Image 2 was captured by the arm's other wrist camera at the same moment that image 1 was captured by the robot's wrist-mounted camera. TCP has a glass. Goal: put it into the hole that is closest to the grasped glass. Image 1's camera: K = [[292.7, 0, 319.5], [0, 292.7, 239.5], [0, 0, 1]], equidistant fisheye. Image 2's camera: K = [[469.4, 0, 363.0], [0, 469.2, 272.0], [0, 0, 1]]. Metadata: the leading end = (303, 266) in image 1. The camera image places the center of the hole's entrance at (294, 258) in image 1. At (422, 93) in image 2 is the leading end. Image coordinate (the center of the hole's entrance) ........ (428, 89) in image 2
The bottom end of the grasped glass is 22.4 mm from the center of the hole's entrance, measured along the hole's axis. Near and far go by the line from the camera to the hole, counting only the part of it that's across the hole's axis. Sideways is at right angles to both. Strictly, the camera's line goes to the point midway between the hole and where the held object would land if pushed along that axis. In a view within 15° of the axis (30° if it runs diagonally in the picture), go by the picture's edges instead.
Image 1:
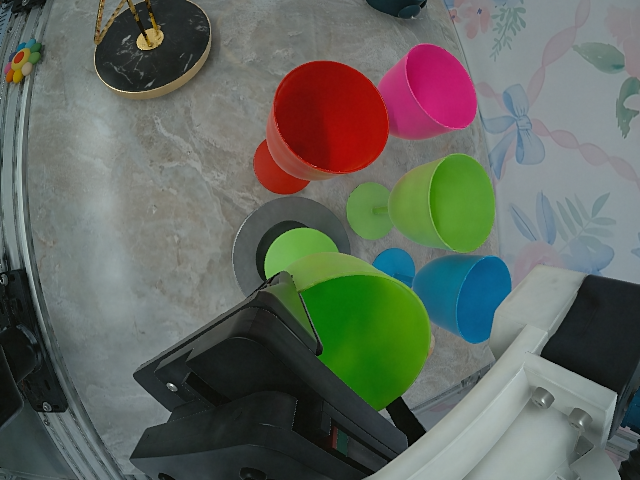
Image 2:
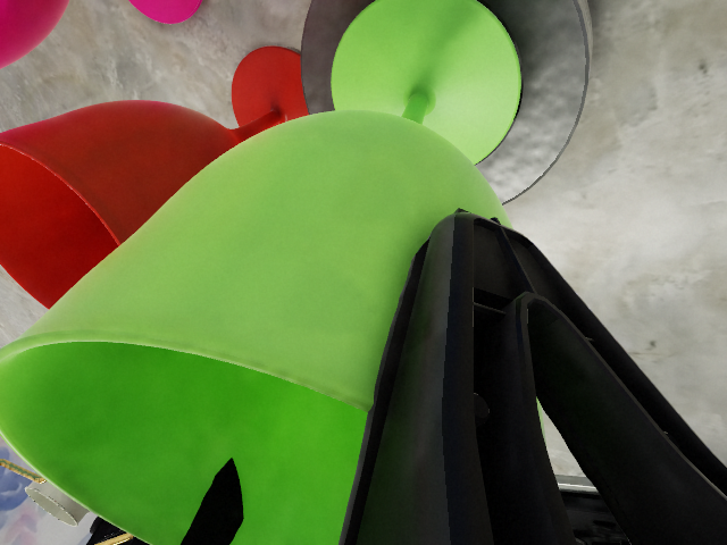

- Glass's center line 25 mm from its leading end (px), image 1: (306, 273)
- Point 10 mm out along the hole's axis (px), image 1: (296, 259)
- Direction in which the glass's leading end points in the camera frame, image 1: [-0.18, -0.17, 0.97]
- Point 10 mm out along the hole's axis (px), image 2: (421, 96)
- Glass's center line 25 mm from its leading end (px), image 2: (411, 119)
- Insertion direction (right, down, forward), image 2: [0.39, -0.56, 0.73]
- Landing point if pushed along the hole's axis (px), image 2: (437, 79)
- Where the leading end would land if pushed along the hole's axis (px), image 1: (297, 263)

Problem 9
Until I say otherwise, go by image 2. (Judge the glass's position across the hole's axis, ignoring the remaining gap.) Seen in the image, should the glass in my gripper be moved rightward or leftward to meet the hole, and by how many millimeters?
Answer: Leftward, 3.8 mm

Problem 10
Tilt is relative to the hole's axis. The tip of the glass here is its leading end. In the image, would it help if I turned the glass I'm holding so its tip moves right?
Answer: Yes

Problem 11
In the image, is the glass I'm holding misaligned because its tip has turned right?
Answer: No

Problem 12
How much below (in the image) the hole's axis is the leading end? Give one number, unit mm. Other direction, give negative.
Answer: -4.9

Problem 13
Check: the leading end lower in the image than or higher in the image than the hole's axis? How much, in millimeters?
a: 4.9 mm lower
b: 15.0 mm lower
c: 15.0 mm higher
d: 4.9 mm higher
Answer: d

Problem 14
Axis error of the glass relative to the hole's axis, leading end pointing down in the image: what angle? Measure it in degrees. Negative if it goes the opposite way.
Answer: -5.3

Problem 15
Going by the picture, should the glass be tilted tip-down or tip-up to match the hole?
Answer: tip-down
